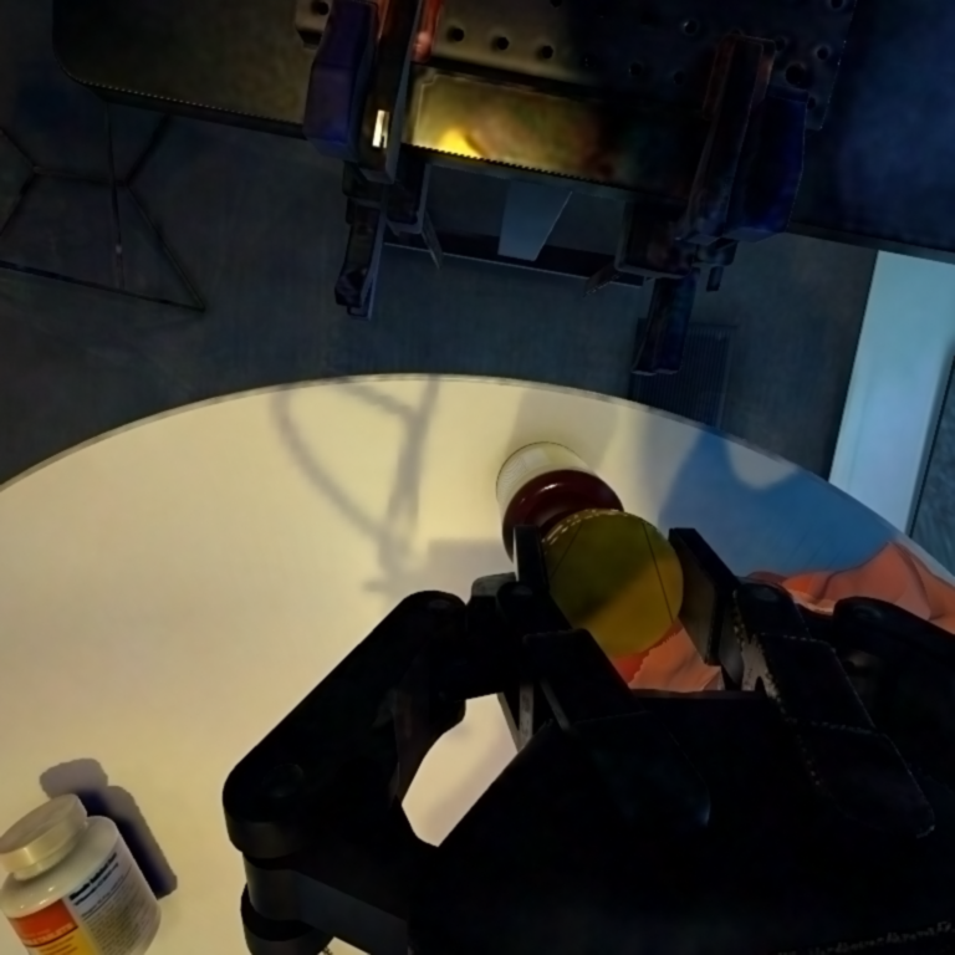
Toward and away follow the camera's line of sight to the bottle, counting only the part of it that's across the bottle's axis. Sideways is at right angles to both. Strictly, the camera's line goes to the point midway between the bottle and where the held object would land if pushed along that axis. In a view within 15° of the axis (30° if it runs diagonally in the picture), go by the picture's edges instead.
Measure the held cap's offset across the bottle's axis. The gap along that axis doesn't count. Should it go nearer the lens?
No

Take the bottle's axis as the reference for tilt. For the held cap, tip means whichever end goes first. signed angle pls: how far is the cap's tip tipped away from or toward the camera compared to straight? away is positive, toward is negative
+9°

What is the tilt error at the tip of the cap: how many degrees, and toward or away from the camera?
9° away from the camera

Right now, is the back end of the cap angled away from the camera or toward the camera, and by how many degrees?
Toward the camera, 9 degrees

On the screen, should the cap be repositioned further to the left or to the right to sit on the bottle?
It should be repositioned further to the left.

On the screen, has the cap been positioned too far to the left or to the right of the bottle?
It has been positioned too far to the right.
